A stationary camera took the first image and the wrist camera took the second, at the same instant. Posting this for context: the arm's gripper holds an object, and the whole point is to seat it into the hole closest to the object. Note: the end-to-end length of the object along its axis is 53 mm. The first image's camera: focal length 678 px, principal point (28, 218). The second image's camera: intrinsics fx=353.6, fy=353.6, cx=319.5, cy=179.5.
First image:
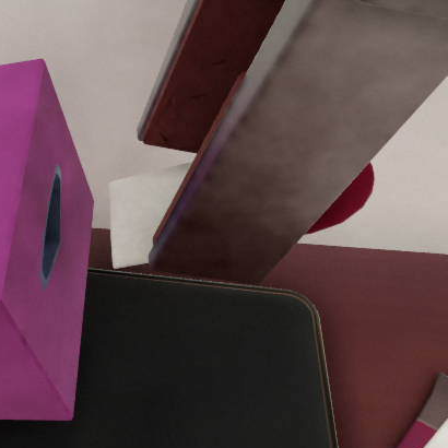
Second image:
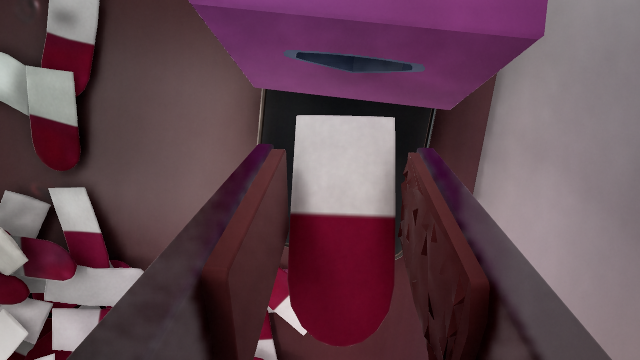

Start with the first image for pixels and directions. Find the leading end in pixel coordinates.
(112, 225)
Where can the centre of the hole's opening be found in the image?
(54, 228)
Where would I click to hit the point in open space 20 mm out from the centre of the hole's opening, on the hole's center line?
(141, 221)
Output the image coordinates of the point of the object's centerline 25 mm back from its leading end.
(227, 201)
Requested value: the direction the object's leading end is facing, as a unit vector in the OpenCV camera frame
[-0.93, 0.20, 0.31]
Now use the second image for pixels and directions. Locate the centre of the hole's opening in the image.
(353, 64)
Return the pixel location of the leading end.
(345, 117)
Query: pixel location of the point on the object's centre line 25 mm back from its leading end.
(342, 219)
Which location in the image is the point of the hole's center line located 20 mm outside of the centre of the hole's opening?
(342, 144)
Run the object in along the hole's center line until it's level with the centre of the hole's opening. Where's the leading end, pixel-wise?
(352, 64)
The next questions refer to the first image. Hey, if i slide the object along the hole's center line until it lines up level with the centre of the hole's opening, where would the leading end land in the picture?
(54, 229)
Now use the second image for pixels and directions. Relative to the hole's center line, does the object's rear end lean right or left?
Right
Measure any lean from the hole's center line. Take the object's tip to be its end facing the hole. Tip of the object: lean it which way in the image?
Right
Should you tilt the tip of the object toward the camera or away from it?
toward
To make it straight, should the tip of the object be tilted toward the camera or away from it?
The tip should be tilted 5° toward the camera.
